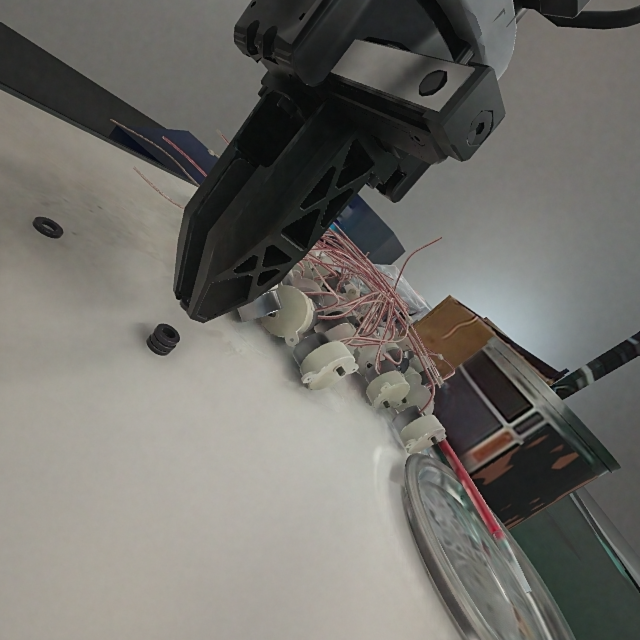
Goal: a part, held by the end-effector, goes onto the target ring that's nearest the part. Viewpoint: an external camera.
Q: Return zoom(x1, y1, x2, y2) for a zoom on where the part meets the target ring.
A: zoom(120, 270, 220, 370)
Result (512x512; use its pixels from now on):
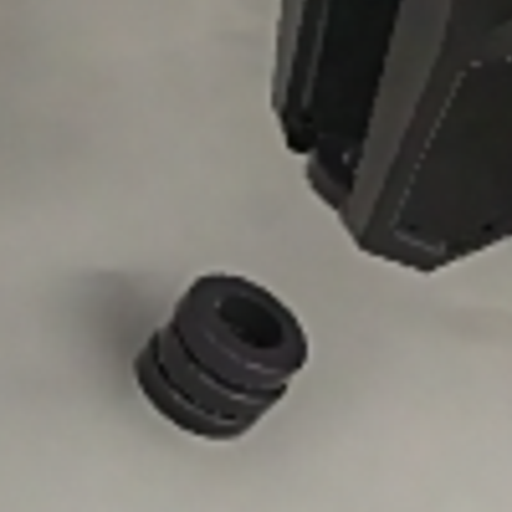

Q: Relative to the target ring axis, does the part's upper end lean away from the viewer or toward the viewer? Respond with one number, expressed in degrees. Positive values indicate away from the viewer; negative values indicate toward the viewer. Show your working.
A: If it were straight, the part would be seen about 62° from end-on
It's seen about 61° from end-on
Its upper end leans 62 - 61 = 1° toward the viewer, so its lower end points away from the viewer
So: -1

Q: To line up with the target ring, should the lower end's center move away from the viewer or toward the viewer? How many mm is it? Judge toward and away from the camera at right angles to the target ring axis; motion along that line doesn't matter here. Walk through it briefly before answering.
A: Lower end at (370, 193), target ring at (251, 320)
Gap along the axis ≈ 14.0 mm
Pushed straight on, it lands at (250, 323)
Its miss has a component of 2.9 px toward the viewer
Scale that way ≈ 7.81 px/mm
Offset = 2.9 / 7.81 = 0.4 mm
So: away, 0.4 mm
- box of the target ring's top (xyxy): [190, 271, 309, 370]
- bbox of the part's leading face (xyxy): [302, 152, 435, 236]
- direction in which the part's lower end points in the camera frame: [-0.53, 0.77, 0.35]
